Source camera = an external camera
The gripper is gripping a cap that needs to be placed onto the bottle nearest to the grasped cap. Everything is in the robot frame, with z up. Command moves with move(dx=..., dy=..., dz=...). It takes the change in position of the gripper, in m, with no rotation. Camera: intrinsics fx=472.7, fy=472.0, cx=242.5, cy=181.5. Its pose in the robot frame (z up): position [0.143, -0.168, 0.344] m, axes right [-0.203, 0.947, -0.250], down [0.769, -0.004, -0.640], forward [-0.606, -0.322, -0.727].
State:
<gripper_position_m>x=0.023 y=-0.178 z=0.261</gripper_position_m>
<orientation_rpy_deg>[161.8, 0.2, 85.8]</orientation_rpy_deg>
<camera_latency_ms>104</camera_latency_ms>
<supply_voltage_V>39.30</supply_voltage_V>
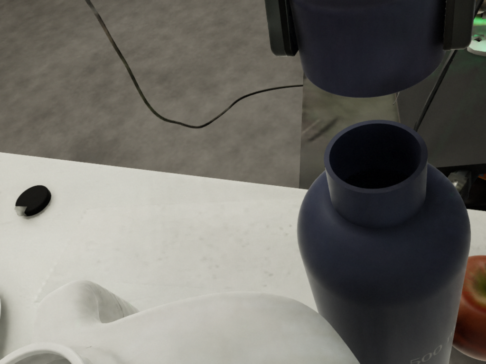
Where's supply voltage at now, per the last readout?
39.30 V
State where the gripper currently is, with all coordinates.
x=0.023 y=-0.178 z=0.261
